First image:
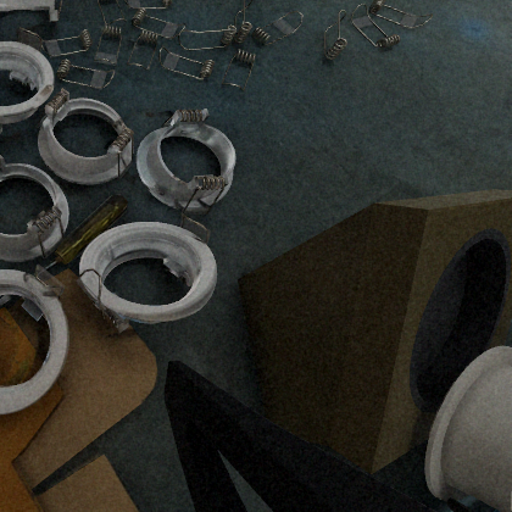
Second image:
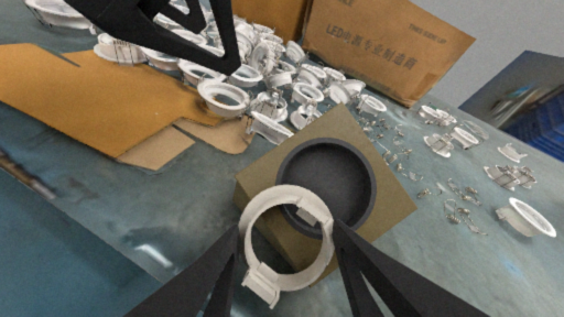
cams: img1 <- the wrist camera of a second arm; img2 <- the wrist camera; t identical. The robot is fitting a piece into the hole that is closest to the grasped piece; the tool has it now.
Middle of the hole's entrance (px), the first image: (463, 323)
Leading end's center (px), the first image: (473, 422)
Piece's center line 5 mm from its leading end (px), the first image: (492, 431)
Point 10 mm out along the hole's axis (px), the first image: (505, 336)
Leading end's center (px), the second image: (286, 233)
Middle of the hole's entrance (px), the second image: (326, 188)
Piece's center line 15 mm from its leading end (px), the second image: (287, 242)
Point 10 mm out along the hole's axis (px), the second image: (330, 190)
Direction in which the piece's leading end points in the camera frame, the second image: [0.00, 0.13, 0.99]
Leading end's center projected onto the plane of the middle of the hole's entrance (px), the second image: (286, 230)
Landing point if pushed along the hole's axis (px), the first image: (449, 411)

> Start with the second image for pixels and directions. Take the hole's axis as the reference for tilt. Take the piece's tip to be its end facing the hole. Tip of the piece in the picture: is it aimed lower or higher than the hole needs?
lower

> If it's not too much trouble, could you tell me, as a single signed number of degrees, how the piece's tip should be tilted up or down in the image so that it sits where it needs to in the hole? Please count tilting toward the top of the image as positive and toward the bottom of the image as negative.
+4.6°

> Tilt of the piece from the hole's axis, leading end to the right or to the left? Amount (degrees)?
1.1 deg right

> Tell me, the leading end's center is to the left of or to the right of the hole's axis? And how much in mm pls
27.5 mm left

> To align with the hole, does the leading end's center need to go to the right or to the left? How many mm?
27.5 mm right

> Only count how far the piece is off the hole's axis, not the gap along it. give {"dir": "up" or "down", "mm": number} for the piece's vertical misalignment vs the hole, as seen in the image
{"dir": "down", "mm": 28.0}

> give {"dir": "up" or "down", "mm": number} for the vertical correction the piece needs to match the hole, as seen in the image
{"dir": "up", "mm": 28.0}

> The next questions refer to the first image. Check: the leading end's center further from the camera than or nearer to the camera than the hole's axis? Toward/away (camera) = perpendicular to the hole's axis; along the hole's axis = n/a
Further

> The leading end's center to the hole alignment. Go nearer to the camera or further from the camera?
Nearer
